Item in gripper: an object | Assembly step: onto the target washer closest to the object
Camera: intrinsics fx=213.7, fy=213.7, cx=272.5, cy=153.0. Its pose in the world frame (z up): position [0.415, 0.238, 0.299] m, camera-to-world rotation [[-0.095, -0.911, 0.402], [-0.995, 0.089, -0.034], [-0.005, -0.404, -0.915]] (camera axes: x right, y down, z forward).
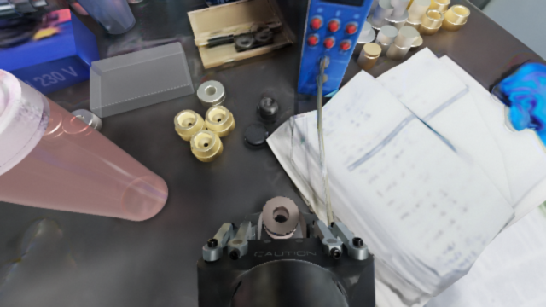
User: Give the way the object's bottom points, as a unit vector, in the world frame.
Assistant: [-0.09, -0.01, -1.00]
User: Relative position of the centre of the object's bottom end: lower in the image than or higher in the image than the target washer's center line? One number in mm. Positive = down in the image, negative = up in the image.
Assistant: -3.1
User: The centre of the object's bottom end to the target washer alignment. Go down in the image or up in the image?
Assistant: Down
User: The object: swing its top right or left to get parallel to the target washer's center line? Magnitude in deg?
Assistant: 1° right
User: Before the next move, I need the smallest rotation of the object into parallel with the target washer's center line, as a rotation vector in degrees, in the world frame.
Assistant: [0, -5, 0]
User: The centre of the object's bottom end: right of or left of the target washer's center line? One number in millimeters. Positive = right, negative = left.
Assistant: -0.3
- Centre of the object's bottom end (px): (280, 217)
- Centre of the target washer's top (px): (280, 222)
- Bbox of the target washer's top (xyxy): [263, 205, 297, 240]
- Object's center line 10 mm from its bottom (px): (280, 215)
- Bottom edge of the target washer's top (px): (280, 240)
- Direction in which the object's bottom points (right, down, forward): [0.02, 0.49, 0.87]
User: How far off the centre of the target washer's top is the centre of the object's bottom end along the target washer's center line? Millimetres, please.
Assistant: Unclear from nearly end-on: about 13 to 40 mm. A look from the side would settle it.
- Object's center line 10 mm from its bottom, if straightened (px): (280, 216)
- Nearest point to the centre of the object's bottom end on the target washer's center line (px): (280, 220)
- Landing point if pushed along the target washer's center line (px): (280, 219)
